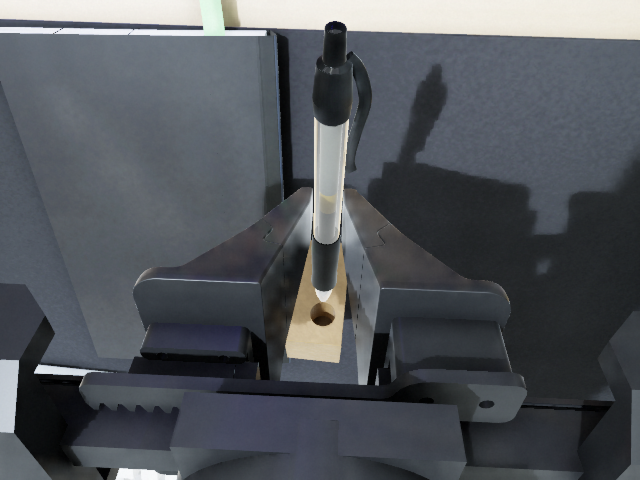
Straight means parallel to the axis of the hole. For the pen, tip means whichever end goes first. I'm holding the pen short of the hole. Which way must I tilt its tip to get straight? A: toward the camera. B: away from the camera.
B
